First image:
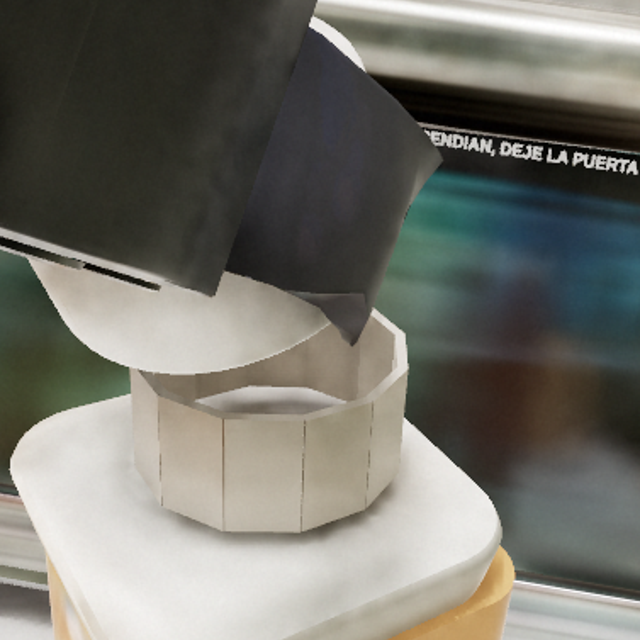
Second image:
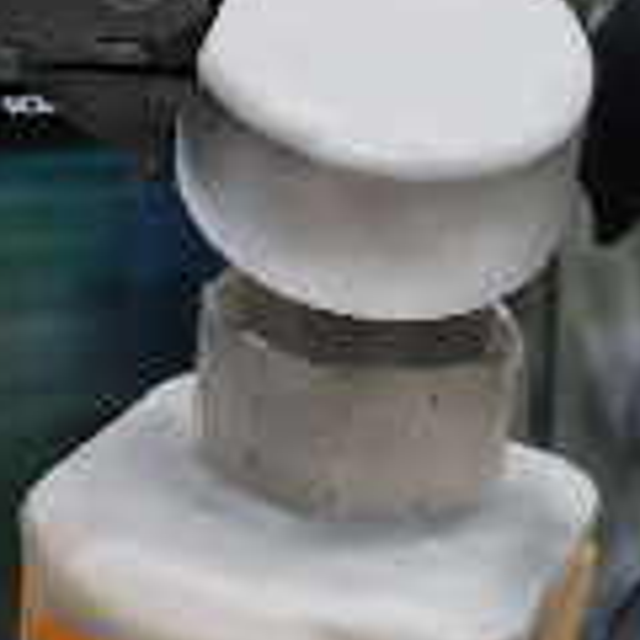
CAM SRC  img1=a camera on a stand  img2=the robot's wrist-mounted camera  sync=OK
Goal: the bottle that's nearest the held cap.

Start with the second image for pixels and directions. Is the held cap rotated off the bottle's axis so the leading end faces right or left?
Left
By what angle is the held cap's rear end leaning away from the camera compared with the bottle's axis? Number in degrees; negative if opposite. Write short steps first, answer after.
If it were straight, the held cap would be seen about 74° from end-on
It's seen about 48° from end-on
Its rear end leans 74 - 48 = 26° toward the camera, so its leading end points away from the camera
So: -26
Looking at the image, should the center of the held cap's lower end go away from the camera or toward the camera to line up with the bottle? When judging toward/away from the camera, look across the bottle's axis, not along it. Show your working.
The second image: leading end at [371, 181], bottle at [363, 311]
The first image: leading end at [231, 241], bottle at [273, 346]
Let g be the gap along the axis, d the offset away from the second image's camera, and s the offset to the right in the second image
s ≈ -0.8 mm
In the second image it looks 13.9 mm out along the axis: 0.94 g + 0.34 d = 13.9
In the first image it looks -5.3 mm across the axis (right is positive): 0.72 d + 0.7 s = -5.3
Solving: g = 17.2 mm, d = -6.6 mm
So: Away
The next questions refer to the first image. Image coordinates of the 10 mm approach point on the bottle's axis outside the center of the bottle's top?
[274, 280]
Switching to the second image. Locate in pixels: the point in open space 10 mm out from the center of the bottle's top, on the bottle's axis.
[373, 227]
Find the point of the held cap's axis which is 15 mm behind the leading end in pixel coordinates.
[390, 73]
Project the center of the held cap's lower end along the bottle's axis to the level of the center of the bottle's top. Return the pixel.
[354, 330]
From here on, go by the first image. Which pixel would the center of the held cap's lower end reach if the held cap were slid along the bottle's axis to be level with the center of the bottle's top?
[231, 361]
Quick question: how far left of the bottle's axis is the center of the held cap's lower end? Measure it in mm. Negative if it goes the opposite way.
5.4
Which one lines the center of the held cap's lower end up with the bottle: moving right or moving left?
Right
